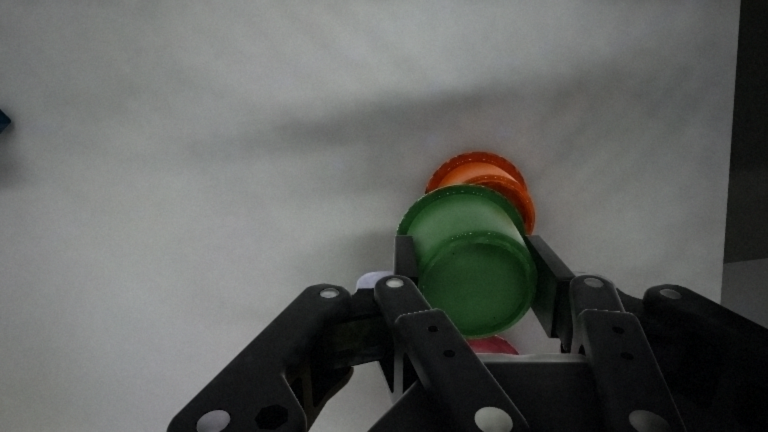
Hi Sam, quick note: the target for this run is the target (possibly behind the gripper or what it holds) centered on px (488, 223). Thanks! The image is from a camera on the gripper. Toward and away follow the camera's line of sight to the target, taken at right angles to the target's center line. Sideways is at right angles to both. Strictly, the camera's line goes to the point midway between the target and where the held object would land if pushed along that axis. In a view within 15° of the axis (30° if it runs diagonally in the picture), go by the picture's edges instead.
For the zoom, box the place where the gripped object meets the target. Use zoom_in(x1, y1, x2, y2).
zoom_in(380, 130, 610, 360)
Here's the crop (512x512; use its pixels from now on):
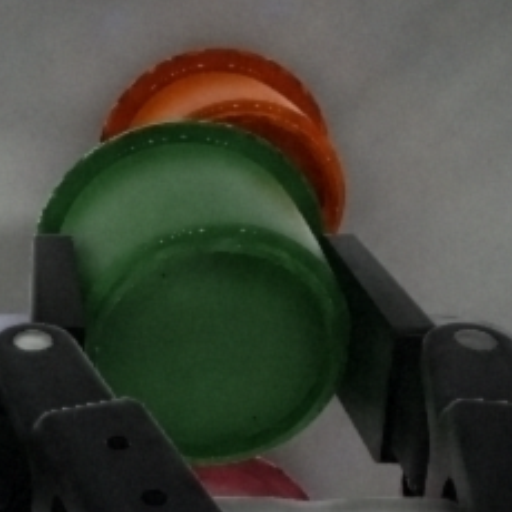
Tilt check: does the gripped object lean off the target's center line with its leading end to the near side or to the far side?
near side
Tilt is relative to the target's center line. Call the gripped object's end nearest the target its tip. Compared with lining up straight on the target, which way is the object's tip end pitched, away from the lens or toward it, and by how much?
Toward the lens, 4°
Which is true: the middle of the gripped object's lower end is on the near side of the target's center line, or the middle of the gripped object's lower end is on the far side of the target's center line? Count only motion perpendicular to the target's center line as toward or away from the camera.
far side
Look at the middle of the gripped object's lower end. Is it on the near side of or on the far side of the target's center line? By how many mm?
1 mm to the far side
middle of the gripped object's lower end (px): (177, 256)
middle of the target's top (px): (241, 207)
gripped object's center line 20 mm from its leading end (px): (195, 307)
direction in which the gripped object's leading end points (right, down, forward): [0.01, -0.37, 0.93]
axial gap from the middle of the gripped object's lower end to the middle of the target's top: 5 mm
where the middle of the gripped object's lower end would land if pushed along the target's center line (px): (174, 247)
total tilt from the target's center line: 5 degrees
